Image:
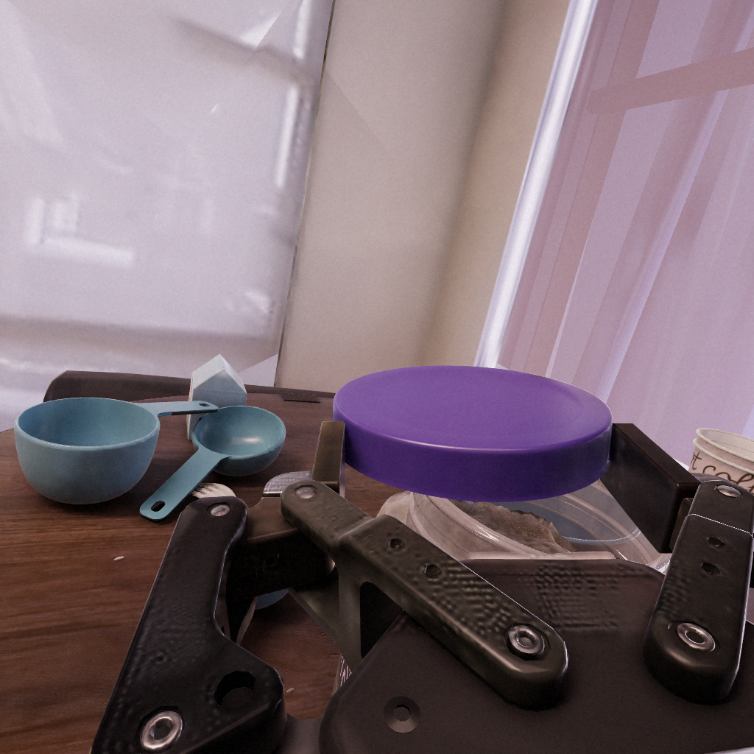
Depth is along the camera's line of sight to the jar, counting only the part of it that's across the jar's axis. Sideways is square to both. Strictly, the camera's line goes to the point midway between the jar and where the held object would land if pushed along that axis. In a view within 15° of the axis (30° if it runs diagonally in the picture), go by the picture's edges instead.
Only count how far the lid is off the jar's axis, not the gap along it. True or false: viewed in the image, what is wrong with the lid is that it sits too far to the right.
False

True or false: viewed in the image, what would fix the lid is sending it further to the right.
True

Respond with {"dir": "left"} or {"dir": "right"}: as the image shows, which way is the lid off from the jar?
{"dir": "left"}

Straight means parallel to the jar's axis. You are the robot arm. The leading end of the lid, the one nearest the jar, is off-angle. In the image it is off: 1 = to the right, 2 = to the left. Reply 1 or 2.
1

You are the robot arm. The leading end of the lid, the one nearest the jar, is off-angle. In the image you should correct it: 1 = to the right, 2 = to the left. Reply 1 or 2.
2

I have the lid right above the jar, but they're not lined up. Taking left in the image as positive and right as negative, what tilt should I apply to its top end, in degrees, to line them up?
-11°
